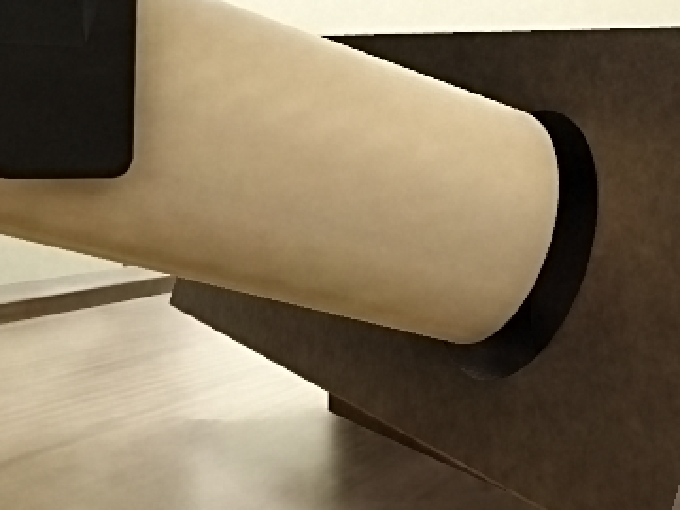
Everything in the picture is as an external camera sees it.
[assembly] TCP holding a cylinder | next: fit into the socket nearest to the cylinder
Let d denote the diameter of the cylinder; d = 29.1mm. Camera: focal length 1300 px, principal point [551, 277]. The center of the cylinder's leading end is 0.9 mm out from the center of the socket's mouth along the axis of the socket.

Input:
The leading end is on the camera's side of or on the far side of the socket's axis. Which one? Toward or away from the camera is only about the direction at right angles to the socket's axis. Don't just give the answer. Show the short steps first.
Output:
Leading end at [486, 226], socket at [510, 243]
Gap along the axis ≈ 0.9 mm
Pushed straight in, it lands at [492, 228]
Its miss has a component of 21.6 px away from the camera
Scale that way ≈ 4.32 px/mm
Offset = 21.6 / 4.32 = 5.0 mm
Final answer: far side
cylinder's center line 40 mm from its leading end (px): [170, 131]
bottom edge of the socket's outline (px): [470, 376]
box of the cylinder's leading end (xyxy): [422, 111, 559, 344]
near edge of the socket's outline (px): [587, 267]
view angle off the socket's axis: 58°
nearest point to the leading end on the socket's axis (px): [504, 241]
